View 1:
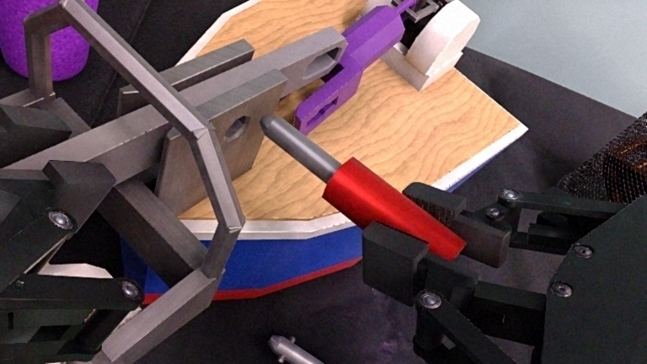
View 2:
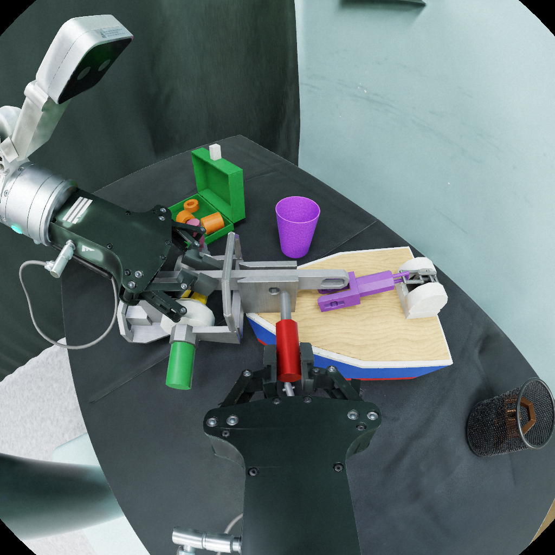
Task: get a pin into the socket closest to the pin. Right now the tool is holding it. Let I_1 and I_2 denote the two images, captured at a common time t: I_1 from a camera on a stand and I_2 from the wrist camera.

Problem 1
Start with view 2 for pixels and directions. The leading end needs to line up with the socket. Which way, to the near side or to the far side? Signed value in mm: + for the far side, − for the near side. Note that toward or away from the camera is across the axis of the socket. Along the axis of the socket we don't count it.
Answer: 2.5
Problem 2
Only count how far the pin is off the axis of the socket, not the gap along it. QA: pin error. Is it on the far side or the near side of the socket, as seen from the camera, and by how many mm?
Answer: Near side, 2.5 mm
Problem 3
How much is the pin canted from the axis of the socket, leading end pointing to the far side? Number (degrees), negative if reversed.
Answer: 7
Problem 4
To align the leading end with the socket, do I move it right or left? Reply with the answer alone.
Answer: Left
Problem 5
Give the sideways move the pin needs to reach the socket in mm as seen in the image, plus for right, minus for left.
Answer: -8.6 mm
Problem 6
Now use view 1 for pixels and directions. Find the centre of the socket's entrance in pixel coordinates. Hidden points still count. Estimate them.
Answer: (237, 128)
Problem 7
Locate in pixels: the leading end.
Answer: (263, 118)
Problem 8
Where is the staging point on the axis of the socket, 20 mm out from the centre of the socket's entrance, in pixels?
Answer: (279, 169)
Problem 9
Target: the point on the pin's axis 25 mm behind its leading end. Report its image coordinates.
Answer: (319, 162)
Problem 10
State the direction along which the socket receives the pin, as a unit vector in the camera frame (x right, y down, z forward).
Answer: [-0.71, -0.68, 0.19]
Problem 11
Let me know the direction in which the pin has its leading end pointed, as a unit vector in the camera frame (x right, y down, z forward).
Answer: [-0.75, -0.60, 0.28]
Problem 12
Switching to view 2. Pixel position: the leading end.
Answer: (284, 291)
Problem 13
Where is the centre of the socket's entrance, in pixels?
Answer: (274, 290)
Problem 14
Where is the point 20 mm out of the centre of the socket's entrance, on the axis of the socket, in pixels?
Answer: (274, 311)
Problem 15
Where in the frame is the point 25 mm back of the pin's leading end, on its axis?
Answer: (285, 316)
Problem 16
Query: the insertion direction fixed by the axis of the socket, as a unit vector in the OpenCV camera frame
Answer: [-0.02, -0.80, 0.60]
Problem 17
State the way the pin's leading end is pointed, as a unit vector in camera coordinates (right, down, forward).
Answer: [-0.03, -0.71, 0.70]
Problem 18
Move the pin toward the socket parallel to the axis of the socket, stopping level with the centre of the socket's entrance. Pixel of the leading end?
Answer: (284, 288)
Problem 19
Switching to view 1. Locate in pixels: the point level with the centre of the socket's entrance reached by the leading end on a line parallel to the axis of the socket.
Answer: (257, 112)
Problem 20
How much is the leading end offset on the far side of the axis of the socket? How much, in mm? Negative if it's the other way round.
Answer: 3.5
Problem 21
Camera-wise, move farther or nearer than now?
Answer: Nearer
